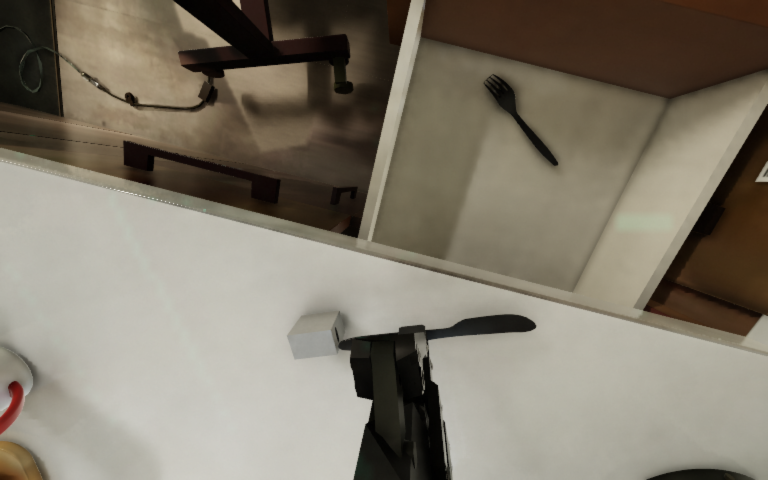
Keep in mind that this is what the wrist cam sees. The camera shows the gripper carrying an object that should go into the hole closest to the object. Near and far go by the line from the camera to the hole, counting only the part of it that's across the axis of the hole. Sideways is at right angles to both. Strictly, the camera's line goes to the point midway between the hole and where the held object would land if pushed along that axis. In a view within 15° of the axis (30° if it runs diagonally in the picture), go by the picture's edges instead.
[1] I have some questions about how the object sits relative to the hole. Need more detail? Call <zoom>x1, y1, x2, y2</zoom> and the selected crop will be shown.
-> <zoom>310, 290, 410, 390</zoom>
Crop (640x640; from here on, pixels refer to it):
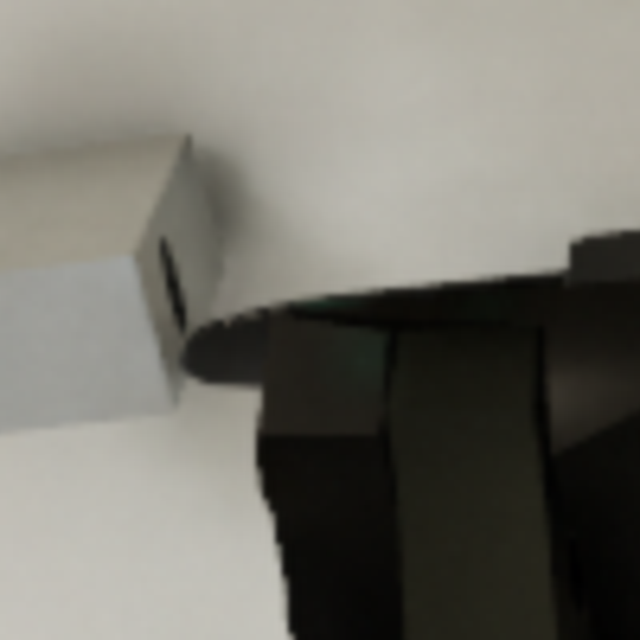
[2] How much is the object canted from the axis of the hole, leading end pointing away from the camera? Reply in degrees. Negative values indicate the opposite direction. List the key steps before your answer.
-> If it were straight, the object would be seen about 71° from end-on
It's seen about 71° from end-on
Its tail end leans 71 - 71 = 0°
So: 0
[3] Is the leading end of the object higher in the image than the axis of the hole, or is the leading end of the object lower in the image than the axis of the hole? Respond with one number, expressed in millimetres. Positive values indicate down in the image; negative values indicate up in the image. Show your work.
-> Leading end at (182, 359), hole at (173, 286)
Gap along the axis ≈ 2.5 mm
Pushed straight in, it lands at (164, 361)
Its miss has a component of 73.2 px down in the image
Scale that way ≈ 8.01 px/mm
Offset = 73.2 / 8.01 = 9.1 mm
So: 9.1
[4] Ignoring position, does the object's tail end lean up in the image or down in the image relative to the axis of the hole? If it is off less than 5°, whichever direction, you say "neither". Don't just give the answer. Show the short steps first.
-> Leading end at (182, 359)
10 mm back along its center line: (255, 349)
If it were straight, that would be at (255, 350)
The difference has a component of 0.8 px up in the image
At about 8.28 px/mm, that's 0.8 / 8.28 = 0.1 mm
Its tail end leans asin(0.1 / 10) = 1° that way, so its leading end points down in the image
So: neither
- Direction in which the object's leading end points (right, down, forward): [-0.98, 0.17, 0.10]
